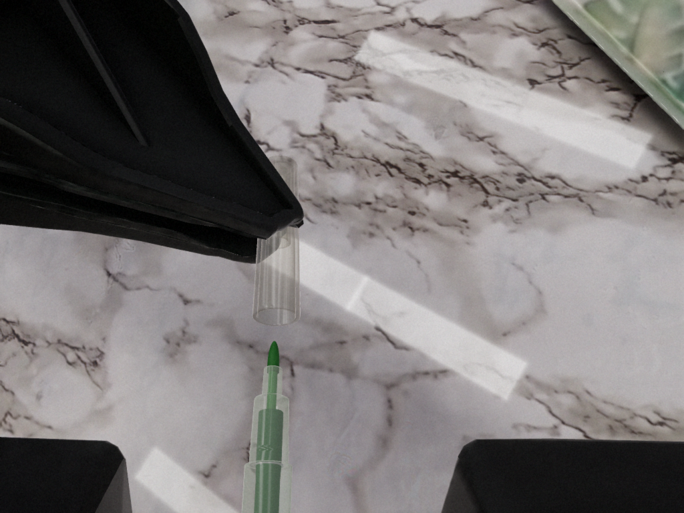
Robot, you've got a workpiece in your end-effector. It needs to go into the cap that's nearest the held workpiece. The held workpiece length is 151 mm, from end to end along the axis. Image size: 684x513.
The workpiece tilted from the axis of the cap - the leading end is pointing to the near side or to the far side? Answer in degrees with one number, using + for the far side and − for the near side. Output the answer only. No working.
0

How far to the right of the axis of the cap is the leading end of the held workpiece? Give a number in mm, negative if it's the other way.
-0.3

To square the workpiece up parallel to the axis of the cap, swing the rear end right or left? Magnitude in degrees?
right, 1°

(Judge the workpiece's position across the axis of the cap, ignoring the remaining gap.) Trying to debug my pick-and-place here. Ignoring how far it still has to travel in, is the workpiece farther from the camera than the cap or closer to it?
Farther

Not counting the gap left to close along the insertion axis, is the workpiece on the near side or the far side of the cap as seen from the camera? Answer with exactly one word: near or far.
far

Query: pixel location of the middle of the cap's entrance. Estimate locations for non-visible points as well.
(276, 317)

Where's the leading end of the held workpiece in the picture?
(274, 341)

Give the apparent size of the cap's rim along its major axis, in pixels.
39 px

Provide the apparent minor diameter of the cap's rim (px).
15 px

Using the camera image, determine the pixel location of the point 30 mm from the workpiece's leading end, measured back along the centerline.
(267, 480)

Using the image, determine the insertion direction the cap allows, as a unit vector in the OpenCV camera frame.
[-0.02, -0.88, 0.47]

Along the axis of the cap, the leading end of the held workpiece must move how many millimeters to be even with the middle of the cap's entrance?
4.4 mm

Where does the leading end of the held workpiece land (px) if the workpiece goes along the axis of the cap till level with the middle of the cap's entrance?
(274, 322)

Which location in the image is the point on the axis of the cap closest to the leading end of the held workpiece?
(275, 335)
